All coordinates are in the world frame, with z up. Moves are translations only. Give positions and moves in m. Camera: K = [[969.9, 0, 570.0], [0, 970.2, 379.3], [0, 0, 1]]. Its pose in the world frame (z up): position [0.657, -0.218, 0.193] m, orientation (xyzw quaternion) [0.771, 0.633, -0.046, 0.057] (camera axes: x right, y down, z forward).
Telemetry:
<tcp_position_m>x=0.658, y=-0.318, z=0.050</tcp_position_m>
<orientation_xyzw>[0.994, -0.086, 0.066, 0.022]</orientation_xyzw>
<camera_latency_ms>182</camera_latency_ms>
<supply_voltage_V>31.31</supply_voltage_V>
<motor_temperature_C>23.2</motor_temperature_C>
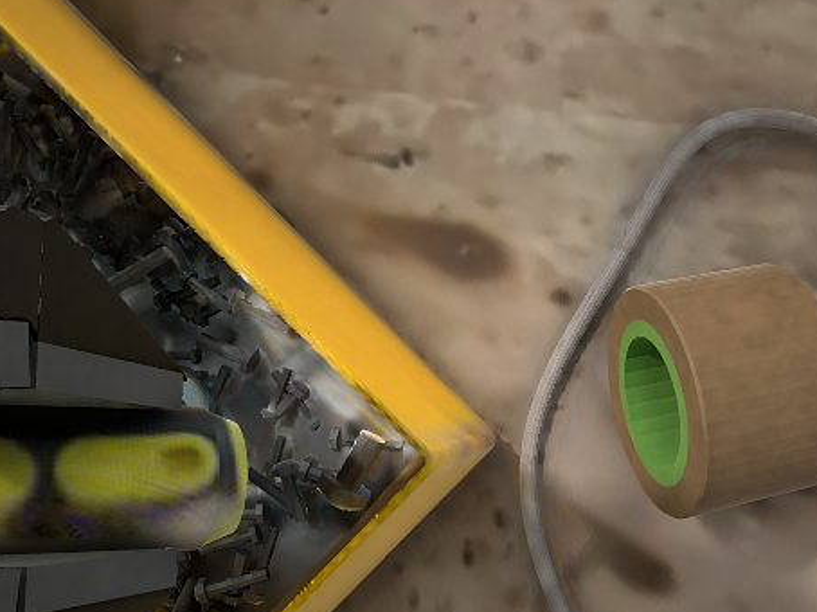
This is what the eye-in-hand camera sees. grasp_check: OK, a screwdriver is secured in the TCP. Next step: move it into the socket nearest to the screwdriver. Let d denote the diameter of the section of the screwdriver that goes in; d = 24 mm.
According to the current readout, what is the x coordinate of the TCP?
0.658
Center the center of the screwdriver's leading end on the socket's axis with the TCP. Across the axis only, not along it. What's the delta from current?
x=0.002, y=0.001, z=0.003
